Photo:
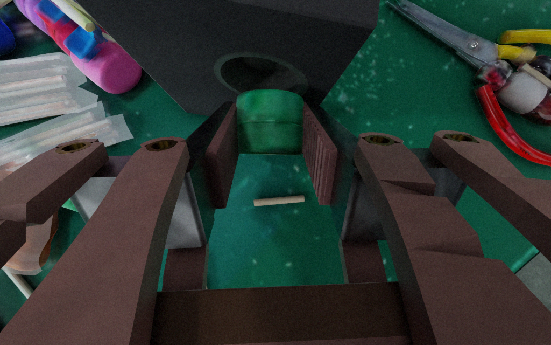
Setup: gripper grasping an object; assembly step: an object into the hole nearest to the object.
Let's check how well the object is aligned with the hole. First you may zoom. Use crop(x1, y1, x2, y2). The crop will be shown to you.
crop(180, 0, 370, 190)
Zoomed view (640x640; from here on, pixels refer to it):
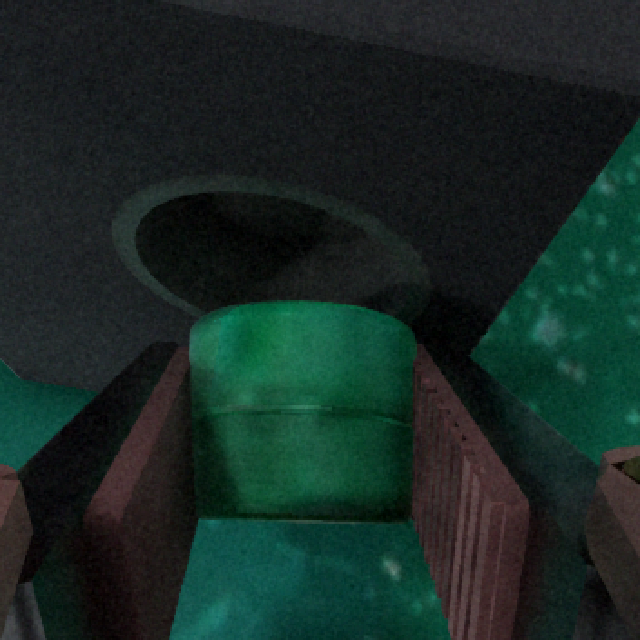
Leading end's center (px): (303, 332)
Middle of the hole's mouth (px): (273, 276)
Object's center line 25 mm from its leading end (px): (299, 511)
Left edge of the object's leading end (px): (190, 326)
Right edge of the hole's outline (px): (405, 303)
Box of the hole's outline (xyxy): [135, 191, 409, 336]
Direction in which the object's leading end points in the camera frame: [0.02, -1.00, -0.07]
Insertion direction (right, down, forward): [0.15, -0.99, 0.08]
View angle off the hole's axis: 63.4 degrees
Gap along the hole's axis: 5.9 mm
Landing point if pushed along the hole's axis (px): (310, 292)
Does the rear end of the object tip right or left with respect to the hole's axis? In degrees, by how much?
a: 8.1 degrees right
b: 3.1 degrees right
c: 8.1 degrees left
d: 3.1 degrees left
a
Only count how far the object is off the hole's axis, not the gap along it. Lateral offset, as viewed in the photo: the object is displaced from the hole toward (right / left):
Right
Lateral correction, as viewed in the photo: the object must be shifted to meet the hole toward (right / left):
Left
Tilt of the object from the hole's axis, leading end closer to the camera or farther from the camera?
Closer
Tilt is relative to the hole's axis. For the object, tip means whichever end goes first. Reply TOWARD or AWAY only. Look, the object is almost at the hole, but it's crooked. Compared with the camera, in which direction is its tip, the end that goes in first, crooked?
TOWARD
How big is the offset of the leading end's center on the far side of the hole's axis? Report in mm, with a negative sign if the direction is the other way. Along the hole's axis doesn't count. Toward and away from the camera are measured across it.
2.3
